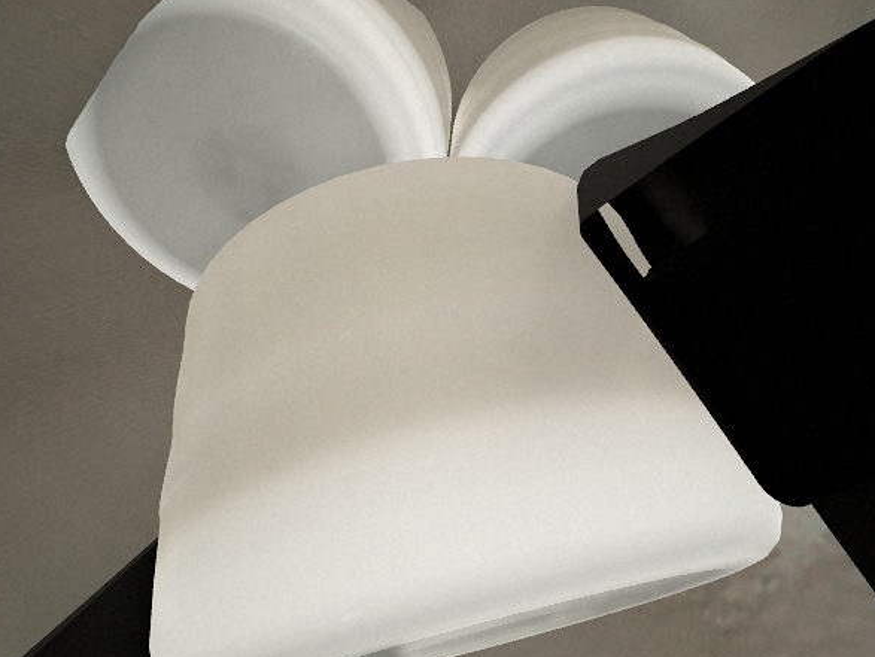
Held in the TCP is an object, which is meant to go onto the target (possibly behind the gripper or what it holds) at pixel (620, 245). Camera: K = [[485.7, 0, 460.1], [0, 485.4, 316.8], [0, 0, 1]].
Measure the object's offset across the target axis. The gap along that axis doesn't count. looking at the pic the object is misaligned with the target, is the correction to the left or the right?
to the right
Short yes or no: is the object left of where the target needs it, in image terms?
Yes
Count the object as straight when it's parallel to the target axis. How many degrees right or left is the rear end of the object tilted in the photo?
9.3° right.
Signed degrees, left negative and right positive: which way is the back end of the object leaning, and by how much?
+9.3°
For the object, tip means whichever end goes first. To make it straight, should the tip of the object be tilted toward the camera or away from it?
The tip should be tilted 18.1° away from the camera.
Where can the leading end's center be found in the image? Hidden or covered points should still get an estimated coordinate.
(429, 341)
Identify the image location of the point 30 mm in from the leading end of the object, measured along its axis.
(488, 613)
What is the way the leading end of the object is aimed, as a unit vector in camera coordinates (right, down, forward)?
[-0.21, -0.79, 0.58]
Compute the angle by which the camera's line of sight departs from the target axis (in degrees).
33.8°
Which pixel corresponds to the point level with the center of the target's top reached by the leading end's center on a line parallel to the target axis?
(437, 262)
